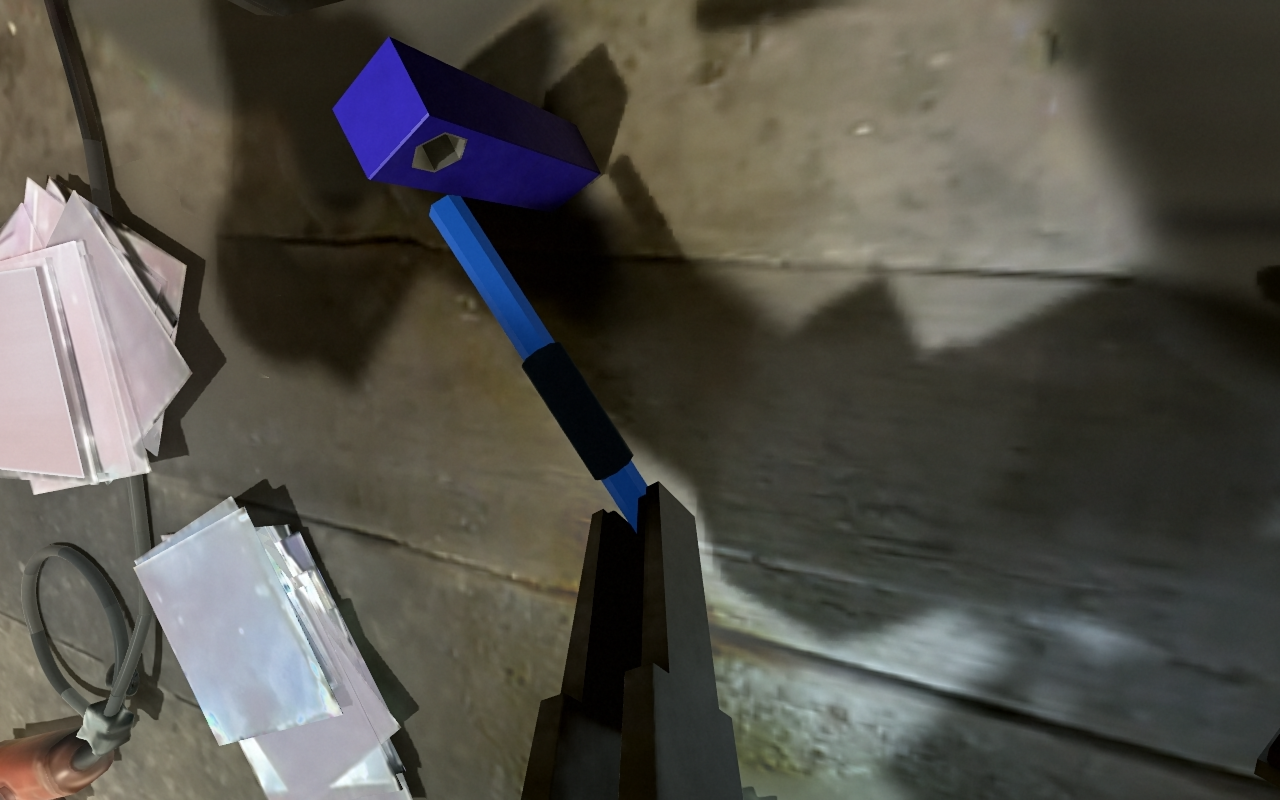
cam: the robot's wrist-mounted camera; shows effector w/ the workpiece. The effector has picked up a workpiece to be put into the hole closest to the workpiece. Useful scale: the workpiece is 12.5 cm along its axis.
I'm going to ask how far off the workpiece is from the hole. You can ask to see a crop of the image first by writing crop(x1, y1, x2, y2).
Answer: crop(320, 60, 620, 360)
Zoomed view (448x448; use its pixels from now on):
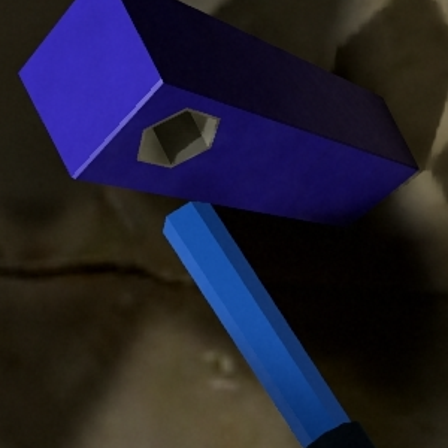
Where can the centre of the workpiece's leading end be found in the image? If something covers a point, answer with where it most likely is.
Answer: (186, 217)
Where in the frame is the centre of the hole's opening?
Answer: (178, 139)
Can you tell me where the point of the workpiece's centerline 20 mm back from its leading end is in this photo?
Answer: (250, 316)
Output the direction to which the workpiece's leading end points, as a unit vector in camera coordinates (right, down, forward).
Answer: [-0.54, -0.84, -0.04]
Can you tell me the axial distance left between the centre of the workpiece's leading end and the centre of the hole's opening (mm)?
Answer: 13.9
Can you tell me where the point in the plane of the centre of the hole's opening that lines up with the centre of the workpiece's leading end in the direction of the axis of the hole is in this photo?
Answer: (149, 145)
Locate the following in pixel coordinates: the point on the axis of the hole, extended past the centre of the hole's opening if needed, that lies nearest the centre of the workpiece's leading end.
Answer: (215, 210)
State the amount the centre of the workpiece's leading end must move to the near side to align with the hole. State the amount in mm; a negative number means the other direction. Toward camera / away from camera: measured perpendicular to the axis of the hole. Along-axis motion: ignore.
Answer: -1.7
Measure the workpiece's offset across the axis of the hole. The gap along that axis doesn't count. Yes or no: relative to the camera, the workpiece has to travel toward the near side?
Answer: No
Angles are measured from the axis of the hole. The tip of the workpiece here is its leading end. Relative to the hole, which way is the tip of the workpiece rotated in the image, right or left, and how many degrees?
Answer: Left, 5.7 degrees
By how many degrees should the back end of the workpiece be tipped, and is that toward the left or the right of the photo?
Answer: 5.7°, toward the left.
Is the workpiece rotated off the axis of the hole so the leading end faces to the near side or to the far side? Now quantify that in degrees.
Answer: 1.5° to the near side
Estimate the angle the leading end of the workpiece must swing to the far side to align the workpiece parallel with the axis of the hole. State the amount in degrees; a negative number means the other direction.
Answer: 1.5
